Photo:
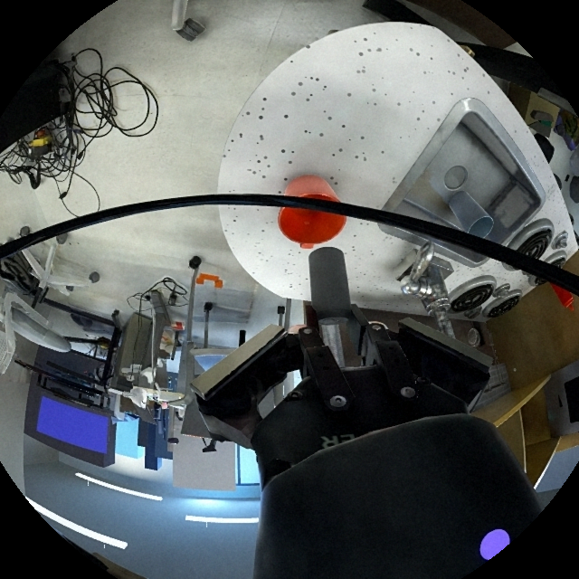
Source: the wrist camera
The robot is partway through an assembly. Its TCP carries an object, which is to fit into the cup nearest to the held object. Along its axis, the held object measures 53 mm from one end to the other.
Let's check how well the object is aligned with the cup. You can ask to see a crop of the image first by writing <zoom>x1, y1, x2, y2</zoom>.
<zoom>230, 170, 420, 360</zoom>
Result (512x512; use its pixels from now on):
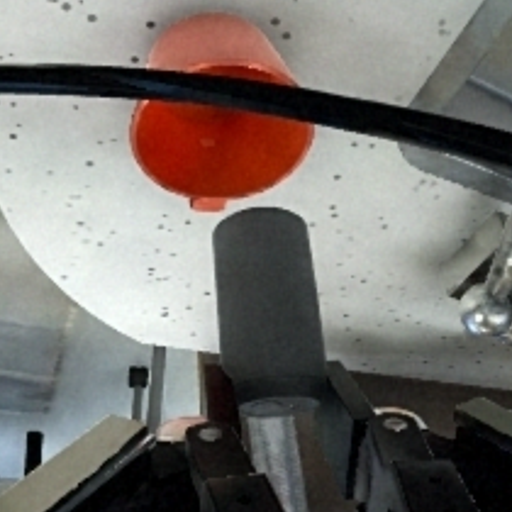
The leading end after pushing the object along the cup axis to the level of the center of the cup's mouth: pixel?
(246, 161)
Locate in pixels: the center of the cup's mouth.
(223, 137)
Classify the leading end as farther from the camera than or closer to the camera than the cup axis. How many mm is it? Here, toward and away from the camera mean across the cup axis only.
11.6 mm farther
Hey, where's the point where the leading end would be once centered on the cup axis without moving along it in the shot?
(234, 204)
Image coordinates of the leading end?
(259, 228)
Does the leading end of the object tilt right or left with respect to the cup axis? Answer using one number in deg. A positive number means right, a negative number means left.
+3
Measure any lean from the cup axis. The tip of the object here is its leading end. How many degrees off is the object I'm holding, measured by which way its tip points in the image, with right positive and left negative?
3°
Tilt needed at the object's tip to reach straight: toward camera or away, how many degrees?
Away, 10°
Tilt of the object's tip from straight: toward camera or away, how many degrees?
Toward, 10°
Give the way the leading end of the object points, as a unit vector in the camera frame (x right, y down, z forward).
[-0.03, -0.92, 0.38]
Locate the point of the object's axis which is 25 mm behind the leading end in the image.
(267, 307)
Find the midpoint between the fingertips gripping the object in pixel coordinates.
(270, 387)
